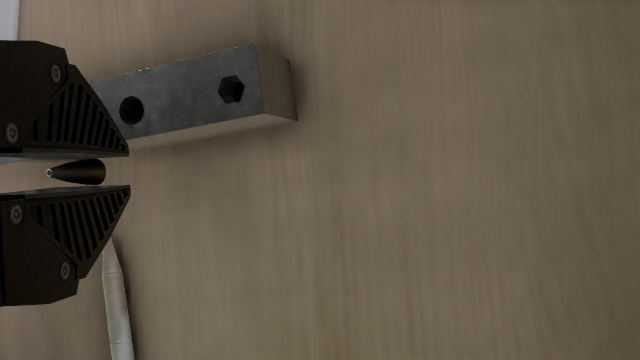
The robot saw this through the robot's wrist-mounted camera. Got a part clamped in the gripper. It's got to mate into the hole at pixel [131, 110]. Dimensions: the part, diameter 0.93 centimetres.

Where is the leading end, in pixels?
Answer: (96, 171)
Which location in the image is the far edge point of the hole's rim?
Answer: (119, 109)
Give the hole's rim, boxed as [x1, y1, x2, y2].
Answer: [119, 96, 143, 125]
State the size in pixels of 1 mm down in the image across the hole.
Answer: 2.7
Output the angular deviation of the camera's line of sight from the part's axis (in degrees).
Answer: 44.6°
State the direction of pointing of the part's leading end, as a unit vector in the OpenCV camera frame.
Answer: [0.40, -0.03, 0.92]
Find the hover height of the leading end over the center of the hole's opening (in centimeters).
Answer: 1.54 cm
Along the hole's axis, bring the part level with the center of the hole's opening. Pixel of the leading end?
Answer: (124, 171)
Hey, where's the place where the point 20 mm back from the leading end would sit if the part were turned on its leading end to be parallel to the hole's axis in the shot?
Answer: (53, 171)
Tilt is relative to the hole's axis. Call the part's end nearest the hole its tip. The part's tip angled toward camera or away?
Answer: toward
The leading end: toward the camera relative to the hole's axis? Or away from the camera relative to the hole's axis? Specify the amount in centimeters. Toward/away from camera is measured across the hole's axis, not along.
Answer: away, 0.15 cm
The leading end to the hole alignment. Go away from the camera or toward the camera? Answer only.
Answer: toward
